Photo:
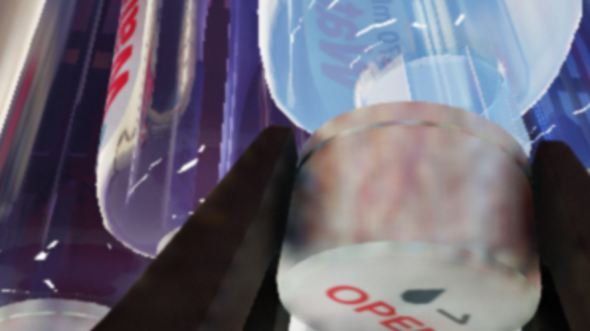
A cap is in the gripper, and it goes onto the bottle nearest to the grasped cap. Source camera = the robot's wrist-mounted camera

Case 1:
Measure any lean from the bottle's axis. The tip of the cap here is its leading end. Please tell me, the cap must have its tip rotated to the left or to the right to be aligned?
To the left.

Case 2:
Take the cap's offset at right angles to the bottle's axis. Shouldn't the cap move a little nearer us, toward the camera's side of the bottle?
No

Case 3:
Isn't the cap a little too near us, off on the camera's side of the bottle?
Yes

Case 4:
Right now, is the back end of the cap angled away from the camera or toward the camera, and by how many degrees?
Toward the camera, 3 degrees

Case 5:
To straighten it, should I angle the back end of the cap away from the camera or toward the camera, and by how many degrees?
Away from the camera, 3 degrees

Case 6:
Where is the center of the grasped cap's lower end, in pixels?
(413, 179)

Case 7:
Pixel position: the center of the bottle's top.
(449, 175)

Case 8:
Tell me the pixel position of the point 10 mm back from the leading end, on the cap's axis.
(410, 241)

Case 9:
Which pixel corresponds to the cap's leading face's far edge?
(427, 237)

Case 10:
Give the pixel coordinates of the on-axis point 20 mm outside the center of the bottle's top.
(477, 293)

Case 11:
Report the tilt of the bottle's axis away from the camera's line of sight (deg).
56°

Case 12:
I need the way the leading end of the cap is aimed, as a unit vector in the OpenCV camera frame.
[0.04, -0.80, 0.60]

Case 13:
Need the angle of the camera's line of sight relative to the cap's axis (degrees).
54°

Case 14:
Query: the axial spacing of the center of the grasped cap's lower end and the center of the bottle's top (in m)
0.0055 m

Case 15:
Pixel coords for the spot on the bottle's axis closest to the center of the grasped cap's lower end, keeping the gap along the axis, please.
(456, 205)

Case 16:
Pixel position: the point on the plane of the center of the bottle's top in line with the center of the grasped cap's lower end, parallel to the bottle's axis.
(407, 147)
